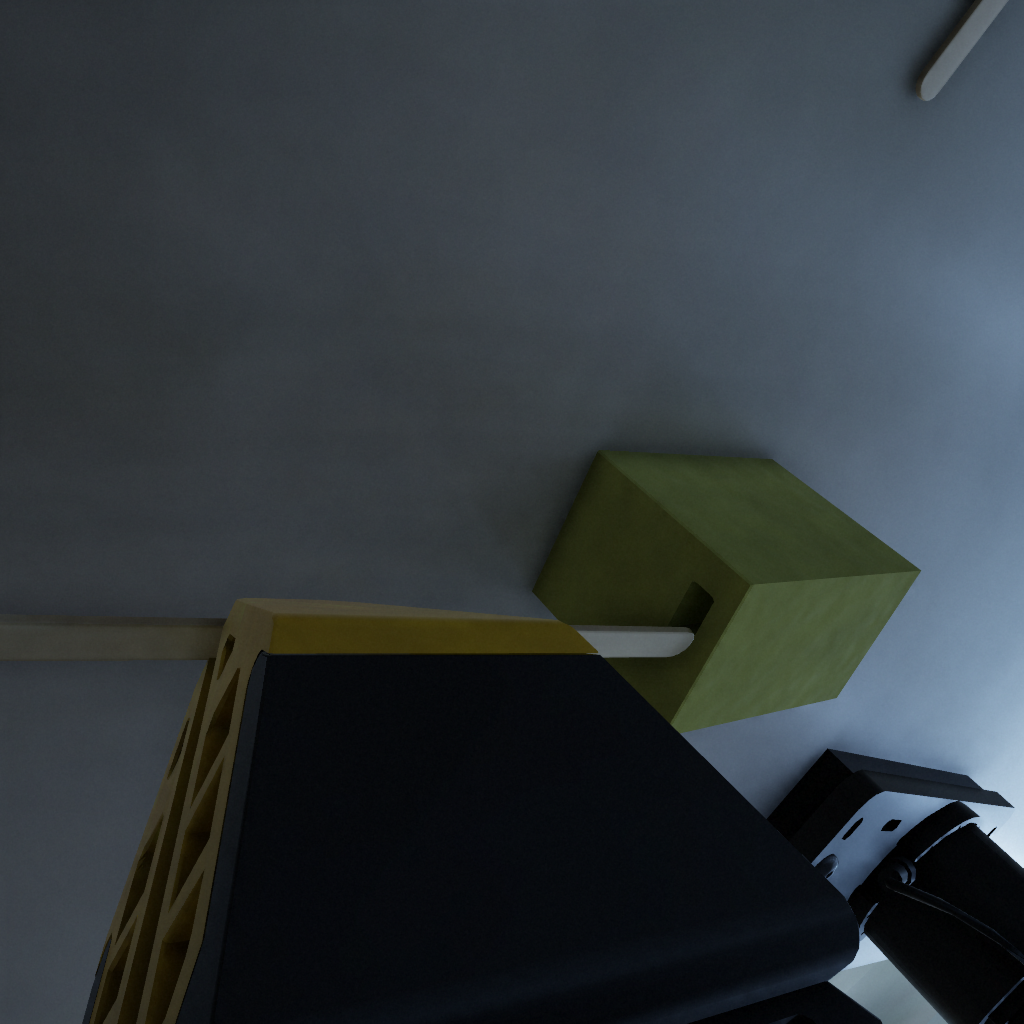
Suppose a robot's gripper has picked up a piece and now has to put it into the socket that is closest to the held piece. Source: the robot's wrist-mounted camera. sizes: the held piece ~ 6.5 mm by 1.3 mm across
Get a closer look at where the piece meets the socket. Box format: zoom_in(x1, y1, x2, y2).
zoom_in(540, 530, 740, 730)
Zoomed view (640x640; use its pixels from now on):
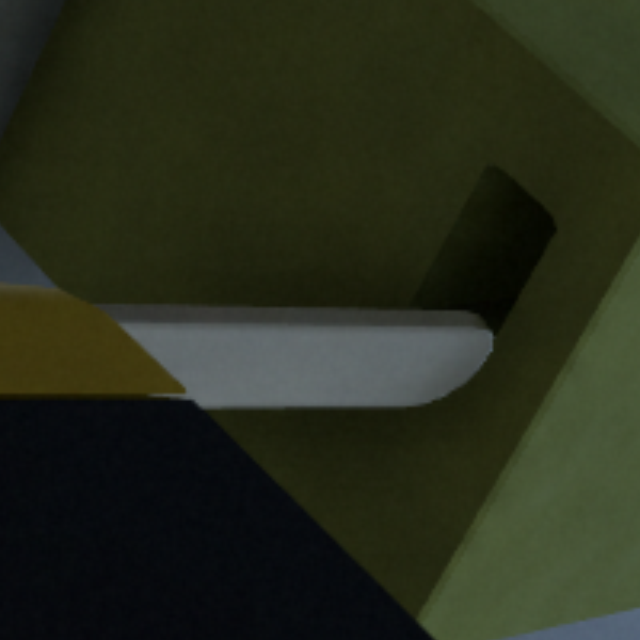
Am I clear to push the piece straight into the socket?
Not yet. Swing the piece's tail end 5 deg toward the bottom of the picture and 3 deg toward the viewer, pivoting on its leading end. Turn it 10 deg anticlockwise, as seen from its tail end. Shift the piece 4.5 mm toward the top of the picture. Then push it straight in.
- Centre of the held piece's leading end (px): (475, 359)
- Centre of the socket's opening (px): (479, 270)
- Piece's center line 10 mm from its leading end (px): (337, 358)
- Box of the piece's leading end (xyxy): [440, 314, 511, 403]
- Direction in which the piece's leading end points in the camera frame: [0.80, 0.08, 0.60]
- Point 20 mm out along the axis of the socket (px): (216, 299)
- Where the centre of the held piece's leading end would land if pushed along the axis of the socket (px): (490, 357)
